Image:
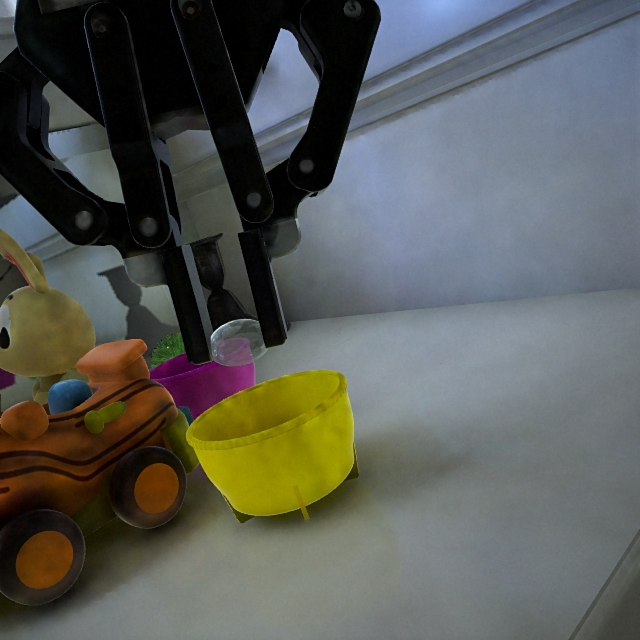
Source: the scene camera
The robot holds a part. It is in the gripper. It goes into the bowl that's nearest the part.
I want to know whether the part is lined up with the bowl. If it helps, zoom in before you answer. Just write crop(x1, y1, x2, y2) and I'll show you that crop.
crop(80, 180, 400, 500)
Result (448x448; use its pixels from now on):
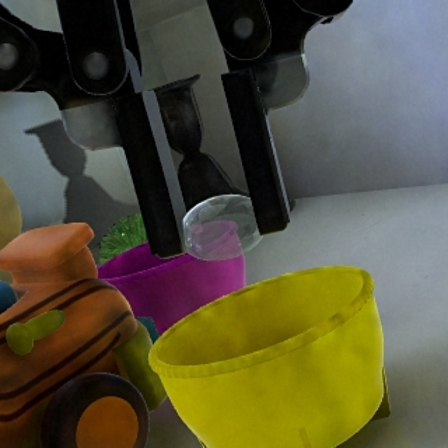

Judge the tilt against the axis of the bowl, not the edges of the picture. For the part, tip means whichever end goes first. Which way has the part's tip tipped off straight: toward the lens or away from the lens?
Away from the lens, by 26°.

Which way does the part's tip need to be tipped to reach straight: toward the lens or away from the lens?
Toward the lens, by 26°.

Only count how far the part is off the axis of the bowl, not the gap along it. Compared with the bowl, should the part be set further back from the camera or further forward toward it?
Further back

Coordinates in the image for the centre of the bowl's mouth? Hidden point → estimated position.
(259, 312)

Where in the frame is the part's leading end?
(225, 235)

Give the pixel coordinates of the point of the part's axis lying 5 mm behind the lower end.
(220, 219)

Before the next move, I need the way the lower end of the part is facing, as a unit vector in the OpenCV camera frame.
[0.18, 0.78, 0.60]

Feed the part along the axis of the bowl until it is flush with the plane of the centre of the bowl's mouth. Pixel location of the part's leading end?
(257, 322)

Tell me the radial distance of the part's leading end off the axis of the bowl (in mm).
7.5 mm
